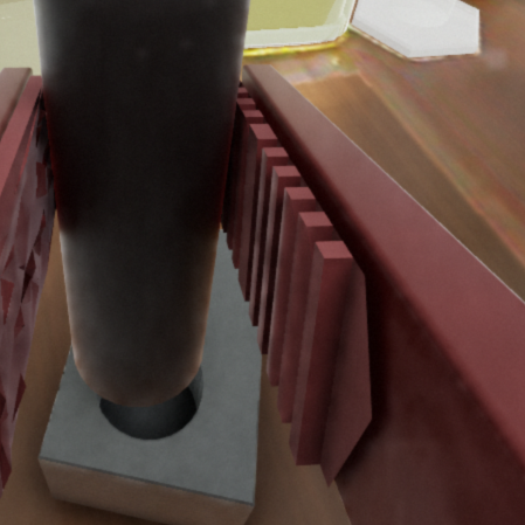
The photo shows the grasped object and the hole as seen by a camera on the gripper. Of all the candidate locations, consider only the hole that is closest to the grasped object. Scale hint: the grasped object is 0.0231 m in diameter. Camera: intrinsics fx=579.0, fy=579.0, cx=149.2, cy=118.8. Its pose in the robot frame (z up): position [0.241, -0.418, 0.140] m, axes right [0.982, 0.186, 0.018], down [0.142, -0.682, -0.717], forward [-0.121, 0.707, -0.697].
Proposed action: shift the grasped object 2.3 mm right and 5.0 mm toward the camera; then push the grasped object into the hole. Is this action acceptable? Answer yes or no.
No. That move goes the wrong way. Swing the grasped object's top 7° toward the camera, pivoting on its lower end. Shift the grasped object 2.3 mm right and 5.0 mm away from the camera. Then guide it straight in.
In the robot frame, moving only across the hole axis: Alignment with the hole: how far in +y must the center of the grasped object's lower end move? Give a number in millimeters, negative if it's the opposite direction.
5.3
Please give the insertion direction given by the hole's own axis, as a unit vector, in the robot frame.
[0.00, 0.00, -1.00]
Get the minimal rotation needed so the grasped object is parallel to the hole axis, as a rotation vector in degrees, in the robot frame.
[7, 1, 0]
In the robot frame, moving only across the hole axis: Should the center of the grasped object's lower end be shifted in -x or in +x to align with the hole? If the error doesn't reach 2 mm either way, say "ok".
ok
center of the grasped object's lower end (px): [138, 346]
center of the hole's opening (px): [149, 380]
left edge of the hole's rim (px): [94, 378]
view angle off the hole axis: 22°
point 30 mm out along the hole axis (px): [151, 314]
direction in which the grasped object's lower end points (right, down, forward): [-0.02, 0.79, 0.61]
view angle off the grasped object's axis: 31°
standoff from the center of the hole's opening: 27.5 mm
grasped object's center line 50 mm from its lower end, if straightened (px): [139, 161]
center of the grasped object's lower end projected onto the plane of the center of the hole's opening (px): [137, 403]
